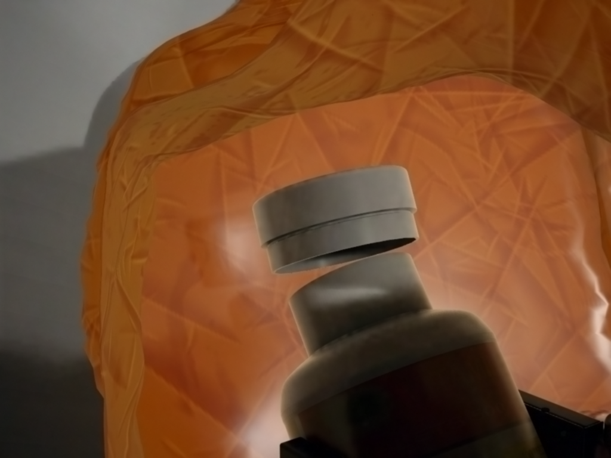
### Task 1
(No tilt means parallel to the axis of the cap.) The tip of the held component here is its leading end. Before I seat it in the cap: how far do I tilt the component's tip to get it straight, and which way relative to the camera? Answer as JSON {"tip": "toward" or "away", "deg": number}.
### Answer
{"tip": "toward", "deg": 9.6}
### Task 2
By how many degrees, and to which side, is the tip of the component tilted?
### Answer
7.7° to the left
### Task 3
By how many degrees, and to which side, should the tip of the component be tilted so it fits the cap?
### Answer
7.7° to the right
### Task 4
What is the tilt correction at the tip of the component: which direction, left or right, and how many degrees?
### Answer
Right, 7.7°
